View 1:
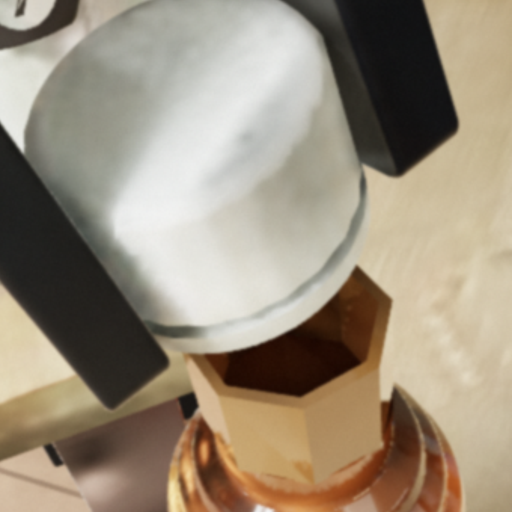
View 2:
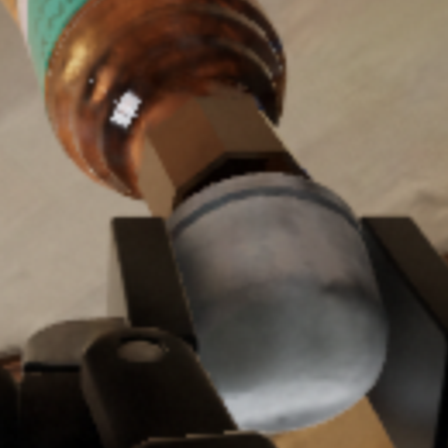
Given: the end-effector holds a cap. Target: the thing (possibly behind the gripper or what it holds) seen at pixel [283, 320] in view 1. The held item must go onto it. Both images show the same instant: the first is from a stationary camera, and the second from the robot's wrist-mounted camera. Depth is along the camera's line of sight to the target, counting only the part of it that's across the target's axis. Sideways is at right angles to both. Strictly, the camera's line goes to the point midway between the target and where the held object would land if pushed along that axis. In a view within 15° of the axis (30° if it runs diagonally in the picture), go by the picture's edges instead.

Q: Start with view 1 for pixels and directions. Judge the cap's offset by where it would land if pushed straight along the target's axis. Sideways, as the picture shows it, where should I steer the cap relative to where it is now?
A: Further right
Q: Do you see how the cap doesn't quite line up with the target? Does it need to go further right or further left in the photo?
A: It needs to go further right.
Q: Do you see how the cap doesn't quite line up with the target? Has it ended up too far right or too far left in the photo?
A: It's ended up too far left.
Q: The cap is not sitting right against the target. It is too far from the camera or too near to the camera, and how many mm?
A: Too far from the camera, by 1.1 mm.
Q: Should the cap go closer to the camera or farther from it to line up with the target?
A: Closer
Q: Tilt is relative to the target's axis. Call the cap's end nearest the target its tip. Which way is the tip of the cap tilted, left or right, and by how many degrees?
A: Right, 7 degrees
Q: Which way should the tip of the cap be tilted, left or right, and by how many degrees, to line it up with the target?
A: Left, 7 degrees
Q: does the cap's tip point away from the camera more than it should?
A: yes
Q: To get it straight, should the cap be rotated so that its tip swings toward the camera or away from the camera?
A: Toward the camera
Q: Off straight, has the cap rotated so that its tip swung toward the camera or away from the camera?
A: Away from the camera
